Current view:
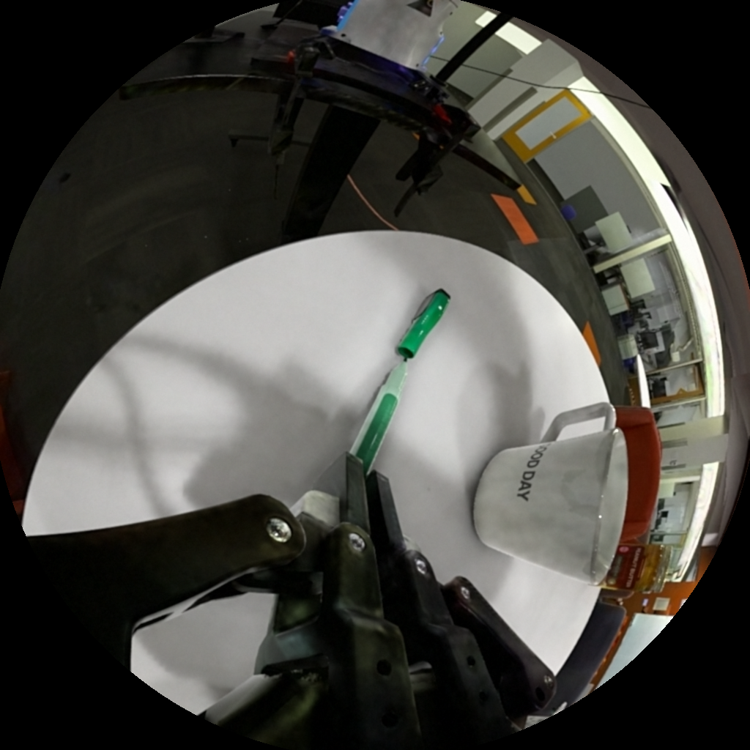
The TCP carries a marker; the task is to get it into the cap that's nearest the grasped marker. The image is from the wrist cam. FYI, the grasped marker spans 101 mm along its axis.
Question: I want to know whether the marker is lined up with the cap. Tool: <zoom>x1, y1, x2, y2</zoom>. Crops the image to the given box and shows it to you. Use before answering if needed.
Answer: <zoom>360, 300, 460, 400</zoom>
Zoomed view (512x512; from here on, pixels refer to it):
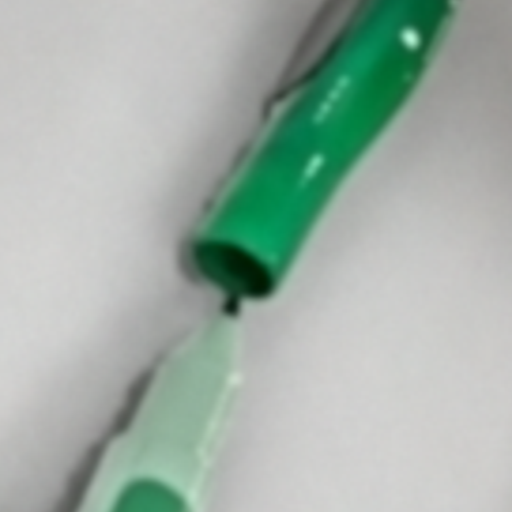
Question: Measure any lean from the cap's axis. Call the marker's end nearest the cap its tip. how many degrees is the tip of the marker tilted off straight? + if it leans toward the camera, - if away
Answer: -14.1°
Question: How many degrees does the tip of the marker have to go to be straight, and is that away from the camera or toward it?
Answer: 14.1°, toward the camera
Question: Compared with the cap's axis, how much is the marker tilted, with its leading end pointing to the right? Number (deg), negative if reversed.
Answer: -4.5
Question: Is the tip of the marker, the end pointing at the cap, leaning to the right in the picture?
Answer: No
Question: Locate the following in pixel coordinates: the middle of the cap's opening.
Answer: (234, 269)
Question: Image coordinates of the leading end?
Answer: (239, 292)
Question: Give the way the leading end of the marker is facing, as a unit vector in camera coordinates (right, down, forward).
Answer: [0.37, -0.70, 0.61]
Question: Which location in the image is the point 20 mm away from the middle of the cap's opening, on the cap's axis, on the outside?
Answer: (144, 421)
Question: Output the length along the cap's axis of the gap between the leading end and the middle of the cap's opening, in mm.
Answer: 0.9 mm
